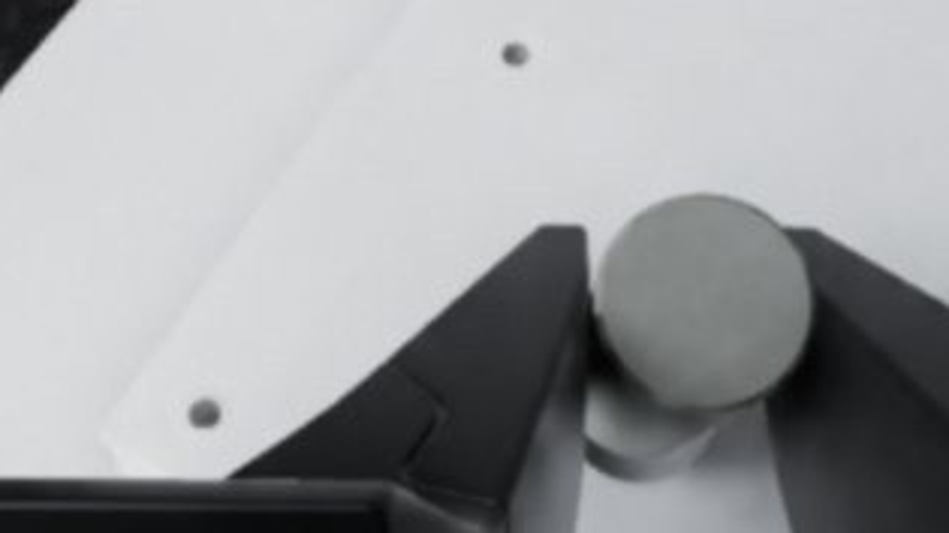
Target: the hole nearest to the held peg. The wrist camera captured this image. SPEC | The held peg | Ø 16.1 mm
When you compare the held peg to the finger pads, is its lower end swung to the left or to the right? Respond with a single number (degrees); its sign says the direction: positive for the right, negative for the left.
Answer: -2
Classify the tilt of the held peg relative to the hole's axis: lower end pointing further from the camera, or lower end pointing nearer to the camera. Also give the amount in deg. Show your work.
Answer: Lower end at [639, 385]
30 mm back along its center line: [672, 343]
If it were straight, that would be at [643, 259]
The difference has a component of 77.4 px nearer to the camera
At about 10.22 px/mm, that's 77.4 / 10.22 = 7.6 mm
Its top leans asin(7.6 / 30) = 15° that way, so its lower end points further from the camera
=> 15° further
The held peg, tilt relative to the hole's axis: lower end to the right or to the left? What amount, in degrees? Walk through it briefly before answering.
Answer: Lower end at [639, 385]
30 mm back along its center line: [672, 343]
If it were straight, that would be at [643, 259]
The difference has a component of 31.8 px to the right
At about 11.39 px/mm, that's 31.8 / 11.39 = 2.8 mm
Its top leans asin(2.8 / 30) = 5° that way, so its lower end points to the left
=> 5° left
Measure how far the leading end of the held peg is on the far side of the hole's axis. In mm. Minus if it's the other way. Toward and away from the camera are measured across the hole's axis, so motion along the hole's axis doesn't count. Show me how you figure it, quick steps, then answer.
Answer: Lower end at [639, 385], hole at [640, 409]
Gap along the axis ≈ 6.2 mm
Pushed straight in, it lands at [638, 405]
Its miss has a component of 4.3 px further from the camera
Scale that way ≈ 8.12 px/mm
Offset = 4.3 / 8.12 = 0.5 mm
=> 0.5
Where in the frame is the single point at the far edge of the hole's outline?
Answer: [642, 341]
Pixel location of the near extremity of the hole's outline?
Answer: [638, 482]
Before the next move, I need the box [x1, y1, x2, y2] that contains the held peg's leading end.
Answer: [566, 313, 711, 458]
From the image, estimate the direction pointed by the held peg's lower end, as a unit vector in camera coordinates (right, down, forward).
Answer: [-0.05, 0.18, 0.98]
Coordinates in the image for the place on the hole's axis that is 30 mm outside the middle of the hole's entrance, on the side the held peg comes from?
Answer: [644, 295]
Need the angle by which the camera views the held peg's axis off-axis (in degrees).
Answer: 9
